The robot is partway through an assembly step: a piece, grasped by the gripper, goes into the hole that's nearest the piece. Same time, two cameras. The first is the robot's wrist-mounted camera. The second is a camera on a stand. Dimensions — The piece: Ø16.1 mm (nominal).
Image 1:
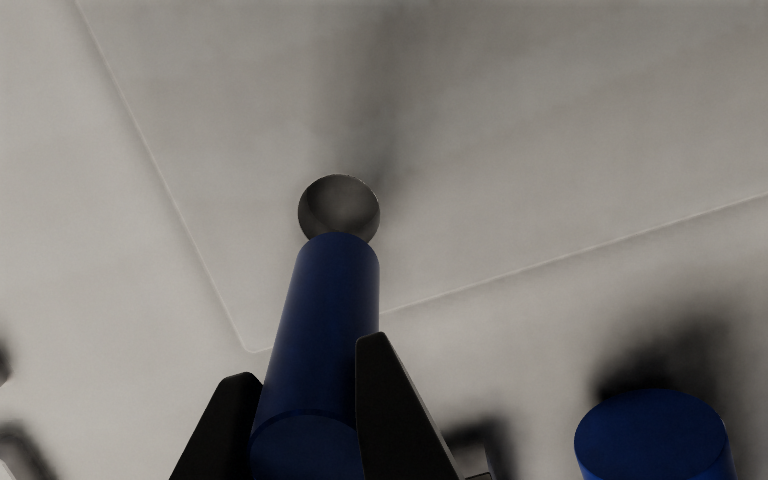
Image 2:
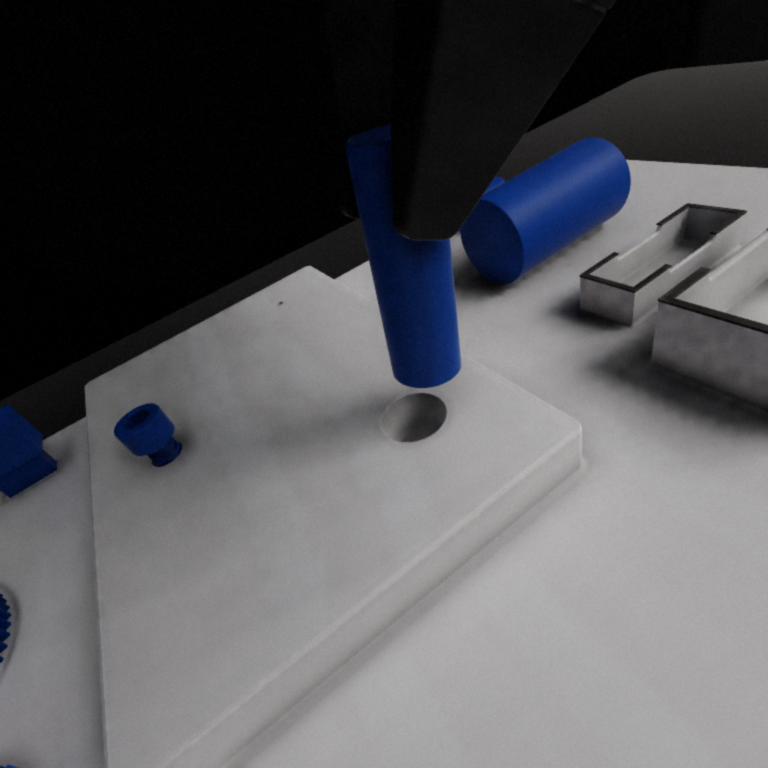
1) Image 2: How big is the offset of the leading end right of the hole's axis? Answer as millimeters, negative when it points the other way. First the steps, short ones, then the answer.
Leading end at (426, 367), hole at (412, 416)
Gap along the axis ≈ 12.5 mm
Pushed straight in, it lands at (437, 405)
Its miss has a component of 26.7 px right
Scale that way ≈ 3.98 px/mm
Offset = 26.7 / 3.98 = 6.7 mm
=> 6.7

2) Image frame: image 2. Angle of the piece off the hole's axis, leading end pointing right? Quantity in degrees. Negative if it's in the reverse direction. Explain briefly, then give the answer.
Leading end at (426, 367)
30 mm back along its center line: (408, 244)
If it were straight, that would be at (393, 250)
The difference has a component of 15.7 px right
At about 5.2 px/mm, that's 15.7 / 5.2 = 3.0 mm
Its tail end leans asin(3.0 / 30) = 6° that way, so its leading end points left
=> -6

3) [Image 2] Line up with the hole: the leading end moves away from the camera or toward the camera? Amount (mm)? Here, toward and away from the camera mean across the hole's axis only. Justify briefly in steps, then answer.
Image 2: leading end at (426, 367), hole at (412, 416)
Image 1: leading end at (337, 268), hole at (339, 214)
Let g be the gap along the axis, d the offset away from image 2's camera, and s the offset to the right in image 2
s ≈ 6.7 mm
In image 2 it looks 9.7 mm out along the axis: 0.73 g + 0.69 d - 0.03 s = 9.7
In image 1 it looks 2.2 mm across the axis (right is positive): 0.99 d + 0.16 s = 2.2
Solving: g = 12.5 mm, d = 1.1 mm
=> Toward, 1.1 mm

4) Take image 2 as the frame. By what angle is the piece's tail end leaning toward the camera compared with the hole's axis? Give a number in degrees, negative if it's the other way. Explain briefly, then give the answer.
If it were straight, the piece would be seen about 52° from end-on
It's seen about 54° from end-on
Its tail end leans 54 - 52 = 2° away from the camera, so its leading end points toward the camera
=> -2
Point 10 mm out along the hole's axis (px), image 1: (335, 230)
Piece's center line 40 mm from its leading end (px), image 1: (318, 410)
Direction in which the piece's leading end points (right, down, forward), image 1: [0.00, -0.44, 0.90]
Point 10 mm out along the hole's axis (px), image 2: (402, 386)
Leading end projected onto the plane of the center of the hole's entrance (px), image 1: (342, 245)

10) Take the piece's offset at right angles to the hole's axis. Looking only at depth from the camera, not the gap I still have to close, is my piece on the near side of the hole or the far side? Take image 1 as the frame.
It's on the far side.

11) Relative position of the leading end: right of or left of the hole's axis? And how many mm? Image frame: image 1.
Right, 2.1 mm

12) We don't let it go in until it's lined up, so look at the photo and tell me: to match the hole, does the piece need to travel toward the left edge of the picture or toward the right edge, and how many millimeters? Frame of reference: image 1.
Toward the left edge, 2.1 mm
